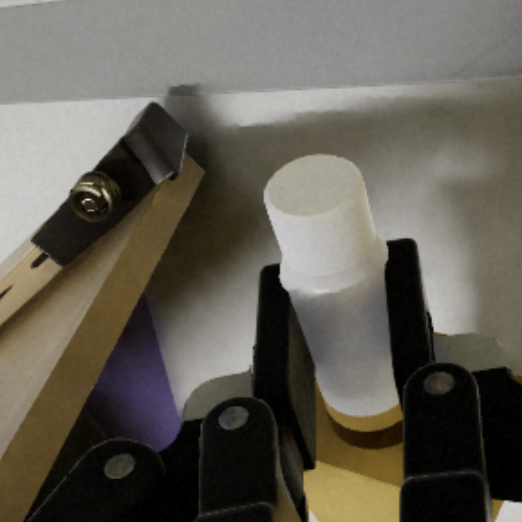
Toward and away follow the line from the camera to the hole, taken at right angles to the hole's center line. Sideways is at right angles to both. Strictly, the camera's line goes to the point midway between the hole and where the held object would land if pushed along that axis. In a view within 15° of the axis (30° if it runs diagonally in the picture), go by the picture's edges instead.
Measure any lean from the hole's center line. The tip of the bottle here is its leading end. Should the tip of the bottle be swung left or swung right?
It should be swung right.

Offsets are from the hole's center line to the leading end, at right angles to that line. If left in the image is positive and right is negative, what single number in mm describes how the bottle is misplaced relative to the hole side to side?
+1.7 mm

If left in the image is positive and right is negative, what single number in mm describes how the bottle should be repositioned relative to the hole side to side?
-1.7 mm

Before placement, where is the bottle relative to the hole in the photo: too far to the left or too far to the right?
It's too far to the left.
